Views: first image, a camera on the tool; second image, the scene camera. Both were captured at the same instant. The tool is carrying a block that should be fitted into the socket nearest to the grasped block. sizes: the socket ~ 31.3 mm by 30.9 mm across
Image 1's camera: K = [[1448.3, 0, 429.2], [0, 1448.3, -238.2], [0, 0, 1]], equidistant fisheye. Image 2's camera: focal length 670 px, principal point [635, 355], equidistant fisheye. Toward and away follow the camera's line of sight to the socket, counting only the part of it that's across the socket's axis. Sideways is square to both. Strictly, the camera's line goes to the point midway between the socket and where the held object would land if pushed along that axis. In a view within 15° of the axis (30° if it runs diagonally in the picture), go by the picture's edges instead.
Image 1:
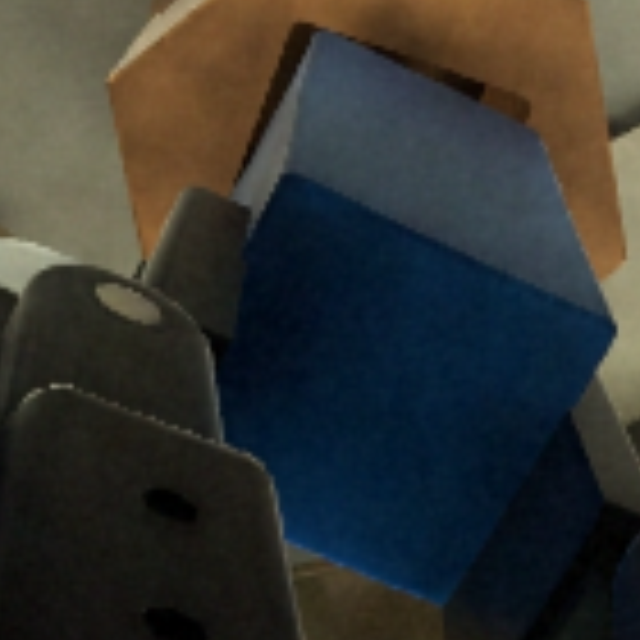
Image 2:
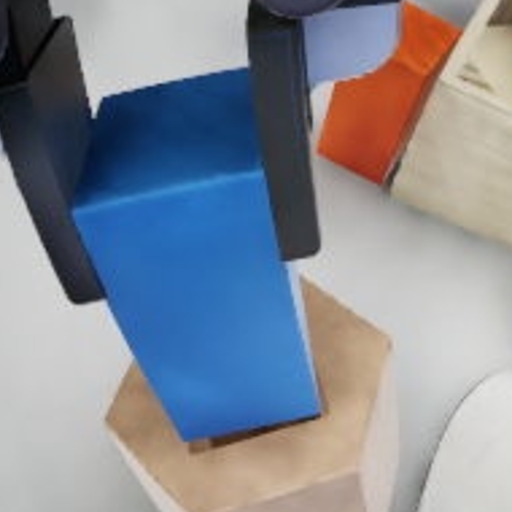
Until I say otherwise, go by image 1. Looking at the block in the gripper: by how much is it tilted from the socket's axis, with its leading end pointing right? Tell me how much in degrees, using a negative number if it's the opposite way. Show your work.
Leading end at [375, 187]
50 mm back along its center line: [372, 352]
If it were straight, that would be at [405, 334]
The difference has a component of 32.4 px left
At about 11.72 px/mm, that's 32.4 / 11.72 = 2.8 mm
Its tail end leans asin(2.8 / 50) = 3° that way, so its leading end points right
Answer: +3
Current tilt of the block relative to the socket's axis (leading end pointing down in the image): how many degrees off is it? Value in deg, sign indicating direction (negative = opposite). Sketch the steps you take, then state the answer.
Leading end at [375, 187]
50 mm back along its center line: [372, 352]
If it were straight, that would be at [405, 334]
The difference has a component of 18.0 px down in the image
At about 10.66 px/mm, that's 18.0 / 10.66 = 1.7 mm
Its tail end leans asin(1.7 / 50) = 2° that way, so its leading end points up in the image
Answer: -2
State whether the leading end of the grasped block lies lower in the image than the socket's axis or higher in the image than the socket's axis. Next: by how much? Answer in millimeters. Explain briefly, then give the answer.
Leading end at [375, 187], socket at [371, 178]
Gap along the axis ≈ 2.6 mm
Pushed straight in, it lands at [374, 181]
Its miss has a component of 3.0 px down in the image
Scale that way ≈ 7.94 px/mm
Offset = 3.0 / 7.94 = 0.4 mm
Answer: 0.4 mm lower
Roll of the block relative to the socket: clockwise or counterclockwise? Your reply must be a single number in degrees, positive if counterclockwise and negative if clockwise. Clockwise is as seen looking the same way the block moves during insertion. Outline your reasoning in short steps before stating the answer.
Across its leading end, its midline runs from [263, 131] to [486, 239]
Matched to the socket, that would run from [258, 144] to [492, 227]
So it's rolled about 7° clockwise
Answer: -7
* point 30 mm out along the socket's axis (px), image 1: [386, 252]
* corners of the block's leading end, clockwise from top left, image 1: [321, 22], [545, 133], [428, 341], [208, 236]
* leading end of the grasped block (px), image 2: [245, 369]
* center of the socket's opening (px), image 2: [245, 376]
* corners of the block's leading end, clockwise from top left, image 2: [180, 327], [304, 302], [322, 415], [182, 445]
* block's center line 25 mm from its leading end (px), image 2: [216, 287]
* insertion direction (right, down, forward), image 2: [-0.24, 0.64, 0.73]
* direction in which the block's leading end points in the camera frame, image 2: [-0.23, 0.60, 0.77]
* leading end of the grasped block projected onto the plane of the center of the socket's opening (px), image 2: [247, 377]
